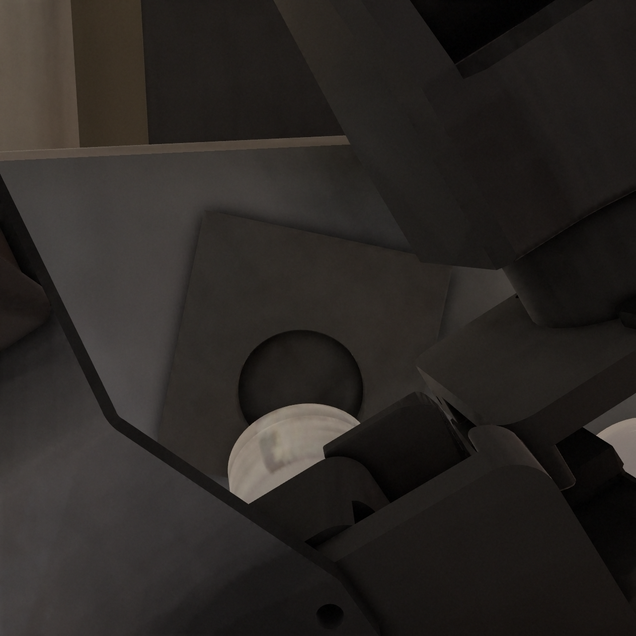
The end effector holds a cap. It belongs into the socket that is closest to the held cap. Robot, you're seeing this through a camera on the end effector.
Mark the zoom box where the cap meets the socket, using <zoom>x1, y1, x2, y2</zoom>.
<zoom>160, 266, 530, 636</zoom>
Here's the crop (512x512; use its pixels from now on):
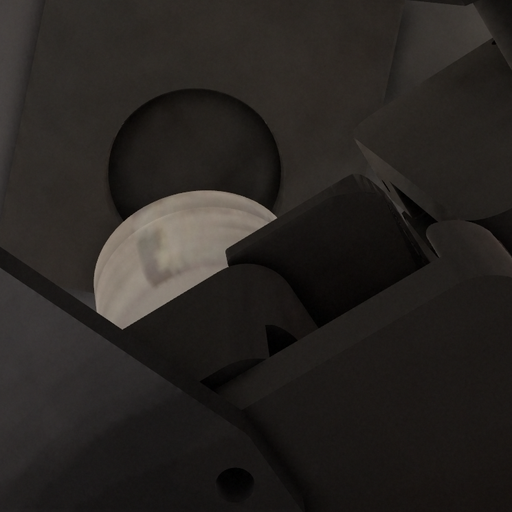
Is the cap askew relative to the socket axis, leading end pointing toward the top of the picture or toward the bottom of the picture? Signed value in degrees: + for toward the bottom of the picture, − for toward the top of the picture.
-24
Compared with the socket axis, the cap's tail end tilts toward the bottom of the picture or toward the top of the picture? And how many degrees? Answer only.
Down, 24 deg
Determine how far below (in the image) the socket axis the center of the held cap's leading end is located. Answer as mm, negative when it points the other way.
15.5
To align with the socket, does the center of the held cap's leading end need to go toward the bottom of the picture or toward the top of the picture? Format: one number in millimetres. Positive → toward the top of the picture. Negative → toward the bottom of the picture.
15.5
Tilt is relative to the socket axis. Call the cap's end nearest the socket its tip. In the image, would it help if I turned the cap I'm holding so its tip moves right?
Yes
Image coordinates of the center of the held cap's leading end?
[195, 272]
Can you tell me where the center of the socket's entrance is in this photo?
[195, 179]
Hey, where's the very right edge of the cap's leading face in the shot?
[294, 262]
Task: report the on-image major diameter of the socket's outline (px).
182 px
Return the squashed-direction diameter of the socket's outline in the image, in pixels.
179 px
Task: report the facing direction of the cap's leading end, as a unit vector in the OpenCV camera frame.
[-0.17, -0.43, 0.89]
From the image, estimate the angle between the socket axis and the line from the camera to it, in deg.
8 deg
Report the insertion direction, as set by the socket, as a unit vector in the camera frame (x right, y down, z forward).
[-0.03, -0.03, 1.00]
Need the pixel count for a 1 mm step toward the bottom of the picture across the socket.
4.2
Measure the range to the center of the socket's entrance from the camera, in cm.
22.4 cm
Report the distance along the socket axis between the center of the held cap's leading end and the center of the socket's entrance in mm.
Hard to tell from nearly end-on: probably 12 to 35 mm. A look from the side would settle it.
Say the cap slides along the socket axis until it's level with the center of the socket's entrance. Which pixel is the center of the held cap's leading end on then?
[194, 244]
